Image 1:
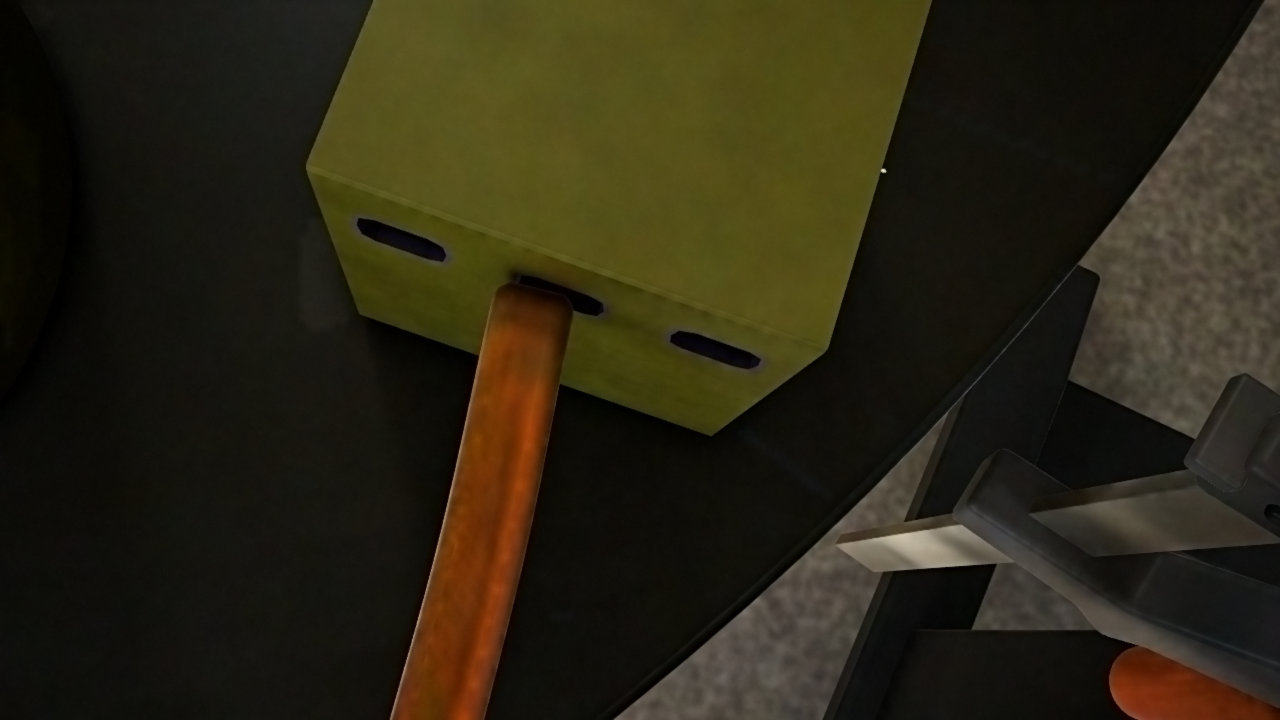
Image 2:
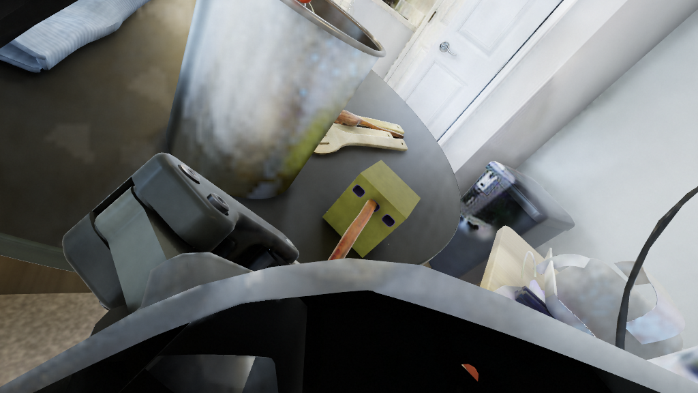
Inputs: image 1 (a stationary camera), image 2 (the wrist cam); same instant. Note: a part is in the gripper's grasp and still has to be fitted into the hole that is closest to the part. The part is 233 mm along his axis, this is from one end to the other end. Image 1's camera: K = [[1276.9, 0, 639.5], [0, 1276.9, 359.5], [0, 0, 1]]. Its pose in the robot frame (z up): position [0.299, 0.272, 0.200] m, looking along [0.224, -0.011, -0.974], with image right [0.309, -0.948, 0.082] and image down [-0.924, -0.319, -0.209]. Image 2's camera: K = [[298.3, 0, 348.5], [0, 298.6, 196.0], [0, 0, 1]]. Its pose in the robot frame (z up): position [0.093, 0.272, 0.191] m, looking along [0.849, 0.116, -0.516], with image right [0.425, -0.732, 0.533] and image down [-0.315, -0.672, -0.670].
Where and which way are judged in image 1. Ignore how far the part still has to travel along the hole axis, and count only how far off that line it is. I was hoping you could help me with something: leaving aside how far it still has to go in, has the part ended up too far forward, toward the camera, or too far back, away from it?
forward

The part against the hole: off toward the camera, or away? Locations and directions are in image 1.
toward the camera

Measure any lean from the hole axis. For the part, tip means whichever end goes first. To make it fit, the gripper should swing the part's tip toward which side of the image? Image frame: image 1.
Right

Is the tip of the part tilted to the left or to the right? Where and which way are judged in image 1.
The tip is tilted to the left.

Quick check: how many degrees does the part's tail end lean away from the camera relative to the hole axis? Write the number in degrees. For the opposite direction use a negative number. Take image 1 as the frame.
-3

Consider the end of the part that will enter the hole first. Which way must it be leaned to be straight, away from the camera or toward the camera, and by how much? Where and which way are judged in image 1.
Toward the camera, 3°

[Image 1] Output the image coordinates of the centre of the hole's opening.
(559, 295)

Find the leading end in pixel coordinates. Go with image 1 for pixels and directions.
(536, 292)

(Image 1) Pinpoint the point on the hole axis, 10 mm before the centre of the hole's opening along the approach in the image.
(531, 374)

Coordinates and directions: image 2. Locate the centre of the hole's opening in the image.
(373, 205)

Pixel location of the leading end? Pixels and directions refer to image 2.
(372, 202)

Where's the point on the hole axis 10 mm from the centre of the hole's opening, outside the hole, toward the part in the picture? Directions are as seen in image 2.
(369, 209)

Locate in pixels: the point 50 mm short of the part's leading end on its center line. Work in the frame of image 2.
(356, 227)

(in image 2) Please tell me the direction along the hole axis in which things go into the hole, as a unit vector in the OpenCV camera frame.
[0.42, -0.32, 0.85]

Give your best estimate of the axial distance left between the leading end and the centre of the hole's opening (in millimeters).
0.9 mm

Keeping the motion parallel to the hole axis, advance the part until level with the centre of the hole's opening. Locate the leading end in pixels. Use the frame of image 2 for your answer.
(372, 202)

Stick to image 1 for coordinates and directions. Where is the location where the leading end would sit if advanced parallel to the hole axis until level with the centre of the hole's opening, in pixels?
(538, 284)

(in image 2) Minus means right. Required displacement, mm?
-1.0 mm

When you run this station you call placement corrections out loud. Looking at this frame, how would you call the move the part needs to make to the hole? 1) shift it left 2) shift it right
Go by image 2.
2
